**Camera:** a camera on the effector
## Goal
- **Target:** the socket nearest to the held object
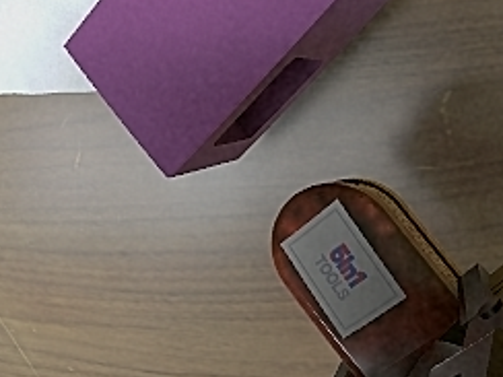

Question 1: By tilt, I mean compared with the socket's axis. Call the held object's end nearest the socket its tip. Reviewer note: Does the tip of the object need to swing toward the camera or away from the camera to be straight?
The tip needs to swing 4° toward the camera.
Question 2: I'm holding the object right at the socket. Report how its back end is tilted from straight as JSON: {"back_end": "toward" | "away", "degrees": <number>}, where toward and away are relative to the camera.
{"back_end": "toward", "degrees": 4}
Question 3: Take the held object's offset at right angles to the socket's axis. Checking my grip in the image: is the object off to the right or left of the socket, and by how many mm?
Left, 9.7 mm
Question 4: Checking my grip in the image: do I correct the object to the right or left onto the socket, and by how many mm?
Right, 9.7 mm
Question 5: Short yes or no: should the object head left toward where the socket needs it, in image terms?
No
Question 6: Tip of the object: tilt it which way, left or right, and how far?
5° to the left
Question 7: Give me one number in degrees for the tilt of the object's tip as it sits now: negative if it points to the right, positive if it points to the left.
-5°
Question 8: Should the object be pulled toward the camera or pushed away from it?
pushed
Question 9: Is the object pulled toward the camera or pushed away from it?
pulled
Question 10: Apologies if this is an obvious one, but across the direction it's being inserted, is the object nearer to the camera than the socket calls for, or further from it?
nearer
